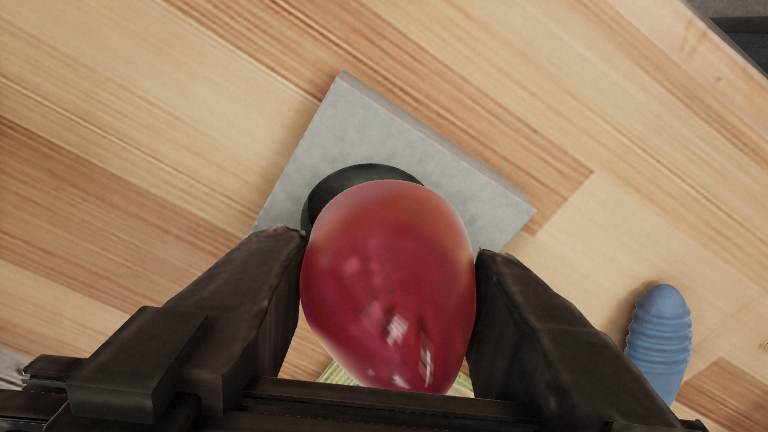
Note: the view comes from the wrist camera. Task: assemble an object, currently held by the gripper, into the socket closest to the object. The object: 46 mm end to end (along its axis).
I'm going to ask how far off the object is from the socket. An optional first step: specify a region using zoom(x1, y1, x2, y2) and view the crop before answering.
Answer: zoom(250, 90, 590, 430)
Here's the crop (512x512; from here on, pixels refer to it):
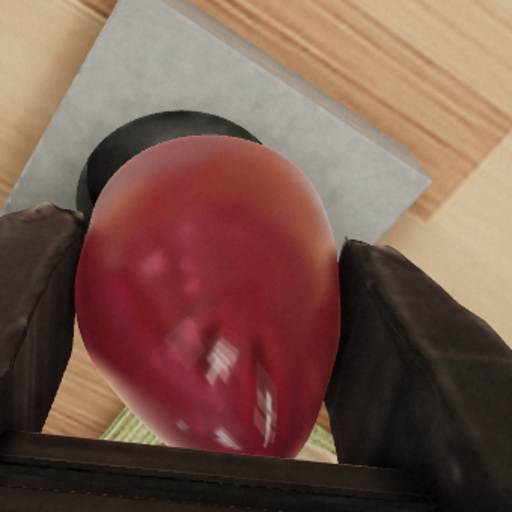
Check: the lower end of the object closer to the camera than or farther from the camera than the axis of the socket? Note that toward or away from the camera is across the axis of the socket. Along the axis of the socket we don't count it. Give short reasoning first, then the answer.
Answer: Leading end at (208, 241), socket at (181, 208)
Gap along the axis ≈ 16.8 mm
Pushed straight in, it lands at (208, 198)
Its miss has a component of 11.4 px closer to the camera
Scale that way ≈ 4.29 px/mm
Offset = 11.4 / 4.29 = 2.7 mm
So: closer
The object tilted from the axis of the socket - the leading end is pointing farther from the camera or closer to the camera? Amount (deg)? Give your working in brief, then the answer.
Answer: Leading end at (208, 241)
30 mm back along its center line: (205, 360)
If it were straight, that would be at (207, 359)
The difference has a component of 1.2 px farther from the camera
At about 5.77 px/mm, that's 1.2 / 5.77 = 0.2 mm
Its rear end leans asin(0.2 / 30) = 0° that way
So: 0°
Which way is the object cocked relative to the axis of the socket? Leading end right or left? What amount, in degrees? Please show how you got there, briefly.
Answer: Leading end at (208, 241)
30 mm back along its center line: (205, 360)
If it were straight, that would be at (207, 359)
The difference has a component of 2.0 px left
At about 7.52 px/mm, that's 2.0 / 7.52 = 0.3 mm
Its rear end leans asin(0.3 / 30) = 1° that way, so its leading end points right
So: 1° right
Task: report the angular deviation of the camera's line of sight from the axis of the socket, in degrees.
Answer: 28
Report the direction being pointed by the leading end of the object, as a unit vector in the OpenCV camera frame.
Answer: [0.02, -0.45, 0.89]
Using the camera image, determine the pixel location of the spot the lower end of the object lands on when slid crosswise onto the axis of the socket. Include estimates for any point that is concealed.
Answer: (176, 252)
